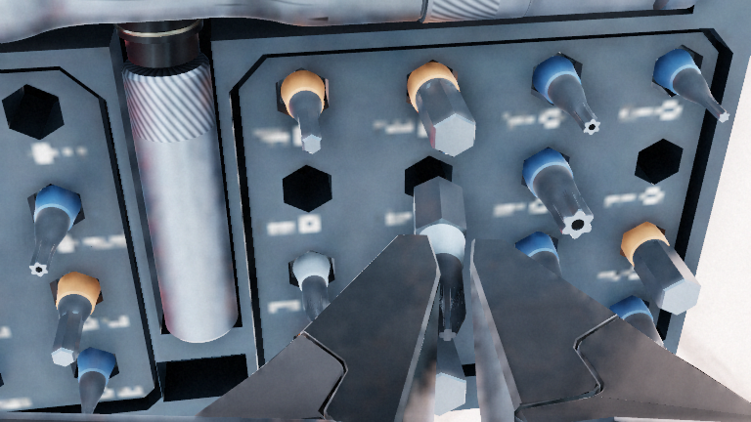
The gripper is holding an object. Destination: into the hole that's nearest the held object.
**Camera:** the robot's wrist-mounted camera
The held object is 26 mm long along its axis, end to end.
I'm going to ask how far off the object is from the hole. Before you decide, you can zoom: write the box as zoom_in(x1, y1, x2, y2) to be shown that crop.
zoom_in(290, 70, 610, 390)
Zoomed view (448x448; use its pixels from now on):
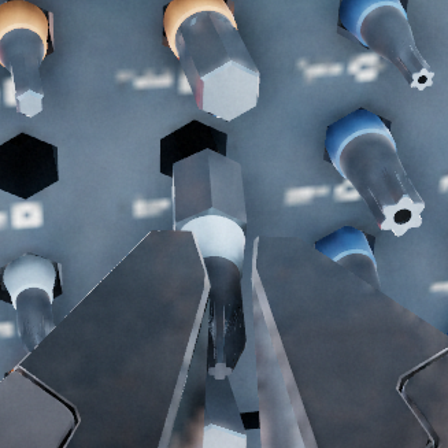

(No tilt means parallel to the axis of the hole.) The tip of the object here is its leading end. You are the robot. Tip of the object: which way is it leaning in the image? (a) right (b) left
a

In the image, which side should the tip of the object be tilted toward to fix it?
Left

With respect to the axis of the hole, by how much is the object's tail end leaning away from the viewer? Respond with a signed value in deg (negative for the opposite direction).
2

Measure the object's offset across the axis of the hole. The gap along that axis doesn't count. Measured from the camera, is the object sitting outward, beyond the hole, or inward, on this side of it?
Inward

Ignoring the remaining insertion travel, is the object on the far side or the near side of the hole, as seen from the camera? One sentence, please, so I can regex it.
It is on the near side.
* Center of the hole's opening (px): [193, 153]
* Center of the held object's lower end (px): [205, 175]
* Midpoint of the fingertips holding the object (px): [213, 304]
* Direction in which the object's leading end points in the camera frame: [0.01, -0.62, 0.78]
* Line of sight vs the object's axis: 38 degrees
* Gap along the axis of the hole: 11 mm
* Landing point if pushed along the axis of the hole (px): [183, 117]
